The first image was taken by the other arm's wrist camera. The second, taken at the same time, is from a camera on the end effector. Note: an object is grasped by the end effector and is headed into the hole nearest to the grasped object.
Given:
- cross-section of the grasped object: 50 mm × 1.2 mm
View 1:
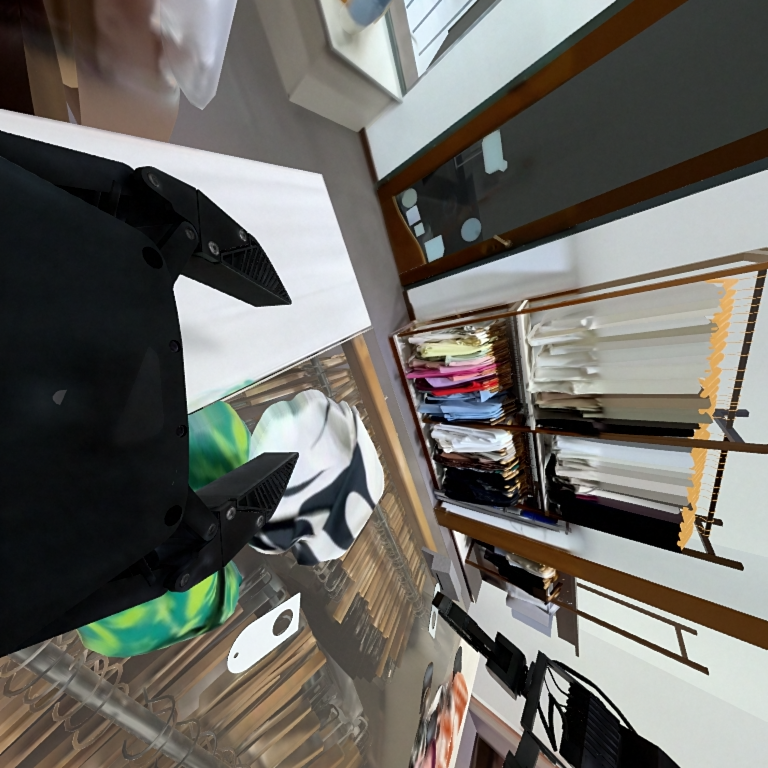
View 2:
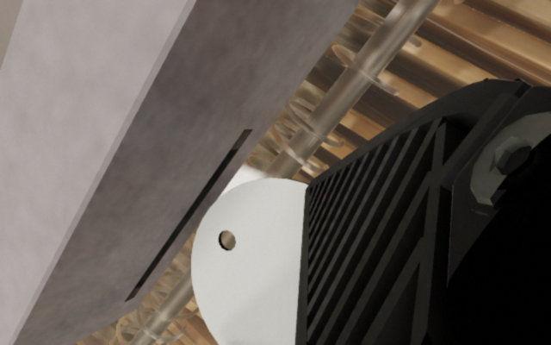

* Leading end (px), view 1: (438, 583)
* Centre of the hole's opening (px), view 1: (439, 581)
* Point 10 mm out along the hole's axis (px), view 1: (438, 586)
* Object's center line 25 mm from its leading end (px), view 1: (436, 596)
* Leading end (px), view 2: (203, 218)
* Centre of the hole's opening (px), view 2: (180, 226)
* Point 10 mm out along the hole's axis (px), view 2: (205, 255)
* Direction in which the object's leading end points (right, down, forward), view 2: [-0.76, -0.57, 0.31]
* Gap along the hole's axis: 2.4 mm
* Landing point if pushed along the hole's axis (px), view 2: (197, 211)
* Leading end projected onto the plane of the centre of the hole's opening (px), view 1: (438, 582)

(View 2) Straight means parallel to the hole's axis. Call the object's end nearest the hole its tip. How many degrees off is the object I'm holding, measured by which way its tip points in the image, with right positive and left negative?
-6.3°

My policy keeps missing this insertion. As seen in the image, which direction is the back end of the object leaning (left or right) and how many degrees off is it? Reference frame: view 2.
Right, 6.3 degrees

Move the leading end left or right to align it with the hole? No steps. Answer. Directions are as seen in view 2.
Left

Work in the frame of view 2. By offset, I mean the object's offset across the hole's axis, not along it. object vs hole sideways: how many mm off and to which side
5.6 mm, right

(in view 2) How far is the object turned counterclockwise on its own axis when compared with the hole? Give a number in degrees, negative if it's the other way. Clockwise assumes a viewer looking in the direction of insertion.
-2.1

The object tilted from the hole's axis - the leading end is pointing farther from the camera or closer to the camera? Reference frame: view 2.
Farther

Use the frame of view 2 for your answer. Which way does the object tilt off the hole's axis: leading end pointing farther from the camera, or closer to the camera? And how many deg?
4.4 degrees farther

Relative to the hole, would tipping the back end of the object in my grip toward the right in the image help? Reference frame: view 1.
No

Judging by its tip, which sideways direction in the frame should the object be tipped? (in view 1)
Right

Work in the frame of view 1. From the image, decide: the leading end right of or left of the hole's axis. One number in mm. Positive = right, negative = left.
-1.7

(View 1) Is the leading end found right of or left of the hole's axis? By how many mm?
1.7 mm left
